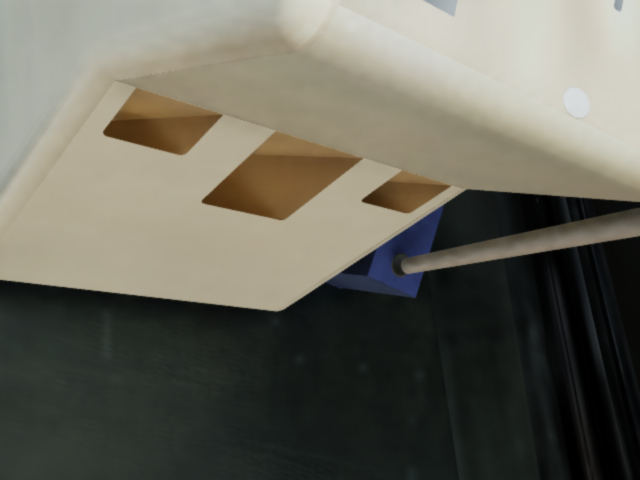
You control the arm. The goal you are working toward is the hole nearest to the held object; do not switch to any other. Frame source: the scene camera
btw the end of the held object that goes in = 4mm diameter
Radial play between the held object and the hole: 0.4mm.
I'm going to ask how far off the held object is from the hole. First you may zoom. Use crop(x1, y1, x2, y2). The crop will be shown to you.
crop(340, 170, 520, 350)
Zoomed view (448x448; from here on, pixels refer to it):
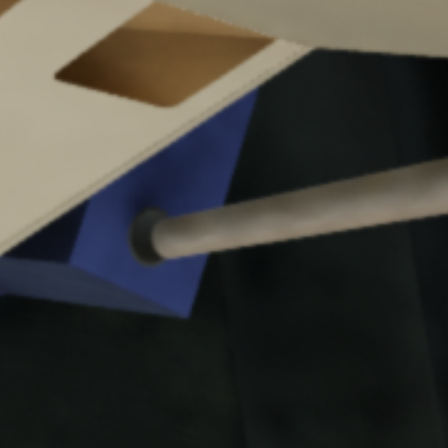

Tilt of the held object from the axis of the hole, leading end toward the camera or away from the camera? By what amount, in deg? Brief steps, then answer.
If it were straight, the held object would be seen about 40° from end-on
It's seen about 47° from end-on
Its tail end leans 47 - 40 = 7° away from the camera, so its leading end points toward the camera
=> toward, 7 degrees

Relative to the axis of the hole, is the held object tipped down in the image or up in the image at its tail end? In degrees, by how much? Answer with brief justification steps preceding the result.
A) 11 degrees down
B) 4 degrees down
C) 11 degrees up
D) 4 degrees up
Leading end at [160, 240]
20 mm back along its center line: [335, 206]
If it were straight, that would be at [318, 253]
The difference has a component of 47.6 px up in the image
At about 12.22 px/mm, that's 47.6 / 12.22 = 3.9 mm
Its tail end leans asin(3.9 / 20) = 11° that way, so its leading end points down in the image
=> C

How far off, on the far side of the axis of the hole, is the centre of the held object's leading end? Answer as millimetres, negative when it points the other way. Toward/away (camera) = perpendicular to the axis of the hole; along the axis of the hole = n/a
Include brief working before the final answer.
Leading end at [160, 240], hole at [151, 236]
Gap along the axis ≈ 4.7 mm
Pushed straight in, it lands at [127, 237]
Its miss has a component of 23.8 px toward the camera
Scale that way ≈ 8.32 px/mm
Offset = 23.8 / 8.32 = 2.9 mm
=> -2.9
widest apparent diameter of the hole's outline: 53 px
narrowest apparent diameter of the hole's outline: 40 px
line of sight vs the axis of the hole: 39 degrees
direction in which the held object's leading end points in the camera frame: [-0.63, 0.17, 0.76]
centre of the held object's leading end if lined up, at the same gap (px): [184, 239]
